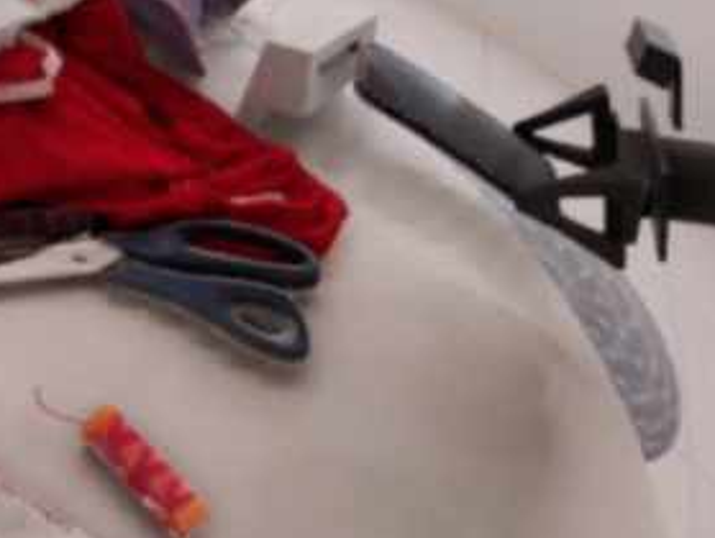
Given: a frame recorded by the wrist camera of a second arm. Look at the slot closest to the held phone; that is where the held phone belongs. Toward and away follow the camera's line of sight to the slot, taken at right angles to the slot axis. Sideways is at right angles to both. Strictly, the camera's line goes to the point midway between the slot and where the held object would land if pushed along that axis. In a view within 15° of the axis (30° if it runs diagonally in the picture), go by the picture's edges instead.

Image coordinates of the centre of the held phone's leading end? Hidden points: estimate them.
(358, 64)

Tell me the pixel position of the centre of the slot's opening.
(339, 58)

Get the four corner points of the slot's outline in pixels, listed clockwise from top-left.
(318, 65), (359, 38), (357, 52), (316, 80)

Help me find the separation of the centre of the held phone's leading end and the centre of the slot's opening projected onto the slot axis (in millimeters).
13 mm

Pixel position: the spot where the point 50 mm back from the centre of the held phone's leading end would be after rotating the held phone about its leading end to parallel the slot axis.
(431, 89)

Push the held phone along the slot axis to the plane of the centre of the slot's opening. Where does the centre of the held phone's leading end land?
(339, 58)

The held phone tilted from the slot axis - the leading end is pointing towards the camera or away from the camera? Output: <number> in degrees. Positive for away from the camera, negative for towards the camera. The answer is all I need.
-22.3

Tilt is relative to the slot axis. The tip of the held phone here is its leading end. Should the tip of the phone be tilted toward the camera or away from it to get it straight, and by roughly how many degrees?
Away from the camera, 22.3°

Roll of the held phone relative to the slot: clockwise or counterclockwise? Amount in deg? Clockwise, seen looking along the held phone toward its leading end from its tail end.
Counterclockwise, 5.9°

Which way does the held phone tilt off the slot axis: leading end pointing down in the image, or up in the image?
Up

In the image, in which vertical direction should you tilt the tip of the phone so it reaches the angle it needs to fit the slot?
Down

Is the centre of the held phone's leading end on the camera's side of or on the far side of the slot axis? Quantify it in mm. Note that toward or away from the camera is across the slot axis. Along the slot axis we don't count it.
Hard to tell from this view: probably between 12 mm to the camera's side and 14 mm to the far side. A closer look or another angle would help.
